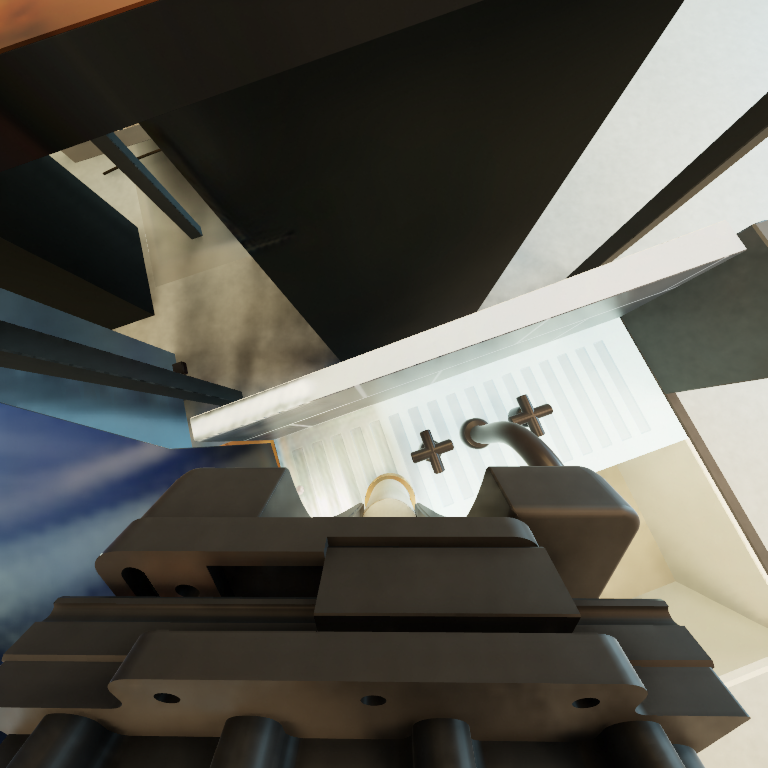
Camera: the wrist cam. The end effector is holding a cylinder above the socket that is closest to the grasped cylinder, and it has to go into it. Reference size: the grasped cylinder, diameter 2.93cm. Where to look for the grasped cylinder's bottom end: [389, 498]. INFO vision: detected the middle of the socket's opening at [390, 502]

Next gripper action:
Tilt the cylinder's rear end 2.6° down in the image, pivoting on its leading end. Move the cylinder 2.9 mm down in the image. Then push it straight in.
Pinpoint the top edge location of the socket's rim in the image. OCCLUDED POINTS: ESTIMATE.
[390, 480]
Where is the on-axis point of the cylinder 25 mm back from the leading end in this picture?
[389, 504]
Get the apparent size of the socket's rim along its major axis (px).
44
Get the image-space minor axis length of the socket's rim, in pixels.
41
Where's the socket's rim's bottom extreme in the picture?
[390, 524]
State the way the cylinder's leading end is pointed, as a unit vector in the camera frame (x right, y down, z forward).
[0.02, 0.24, 0.97]
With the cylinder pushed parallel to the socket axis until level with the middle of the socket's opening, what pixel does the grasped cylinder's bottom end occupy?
[389, 498]
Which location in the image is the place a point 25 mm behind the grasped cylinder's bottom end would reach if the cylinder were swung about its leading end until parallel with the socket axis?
[389, 506]
